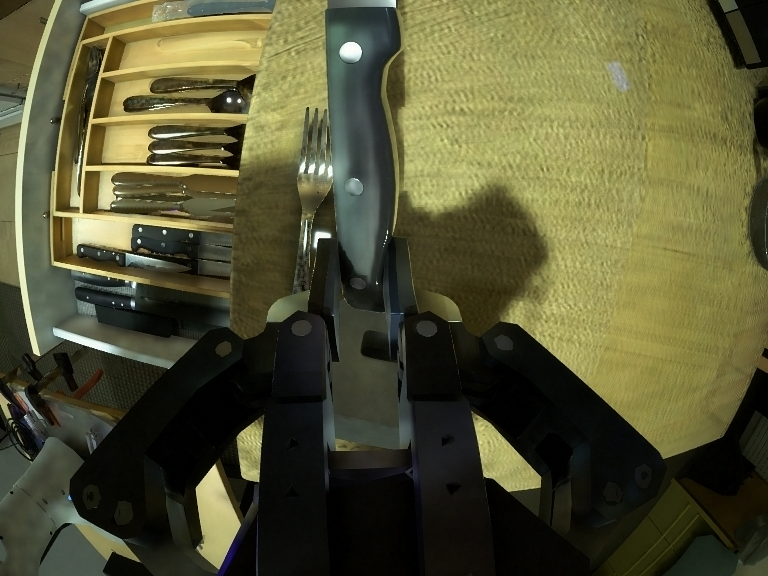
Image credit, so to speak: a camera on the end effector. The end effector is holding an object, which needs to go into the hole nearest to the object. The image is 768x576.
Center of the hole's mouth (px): (387, 347)
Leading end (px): (371, 304)
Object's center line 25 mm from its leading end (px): (370, 256)
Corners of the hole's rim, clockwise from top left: (364, 328), (414, 339), (411, 366), (358, 355)
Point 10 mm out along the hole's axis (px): (390, 336)
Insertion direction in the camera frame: [-0.14, 0.64, 0.75]
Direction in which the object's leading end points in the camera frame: [-0.01, 0.71, 0.70]
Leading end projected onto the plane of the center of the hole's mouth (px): (363, 342)
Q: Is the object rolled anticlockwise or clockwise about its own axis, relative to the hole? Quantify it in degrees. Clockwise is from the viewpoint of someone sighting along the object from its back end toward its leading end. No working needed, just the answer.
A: 2° clockwise
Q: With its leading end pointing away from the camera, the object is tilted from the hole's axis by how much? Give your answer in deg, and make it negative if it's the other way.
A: -4
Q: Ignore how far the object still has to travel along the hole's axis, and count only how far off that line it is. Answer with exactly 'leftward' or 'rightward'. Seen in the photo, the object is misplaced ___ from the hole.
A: leftward
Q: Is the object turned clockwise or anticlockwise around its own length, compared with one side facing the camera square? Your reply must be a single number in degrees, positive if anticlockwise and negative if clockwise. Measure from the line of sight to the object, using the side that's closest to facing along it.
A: -13
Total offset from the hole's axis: 11.7 mm
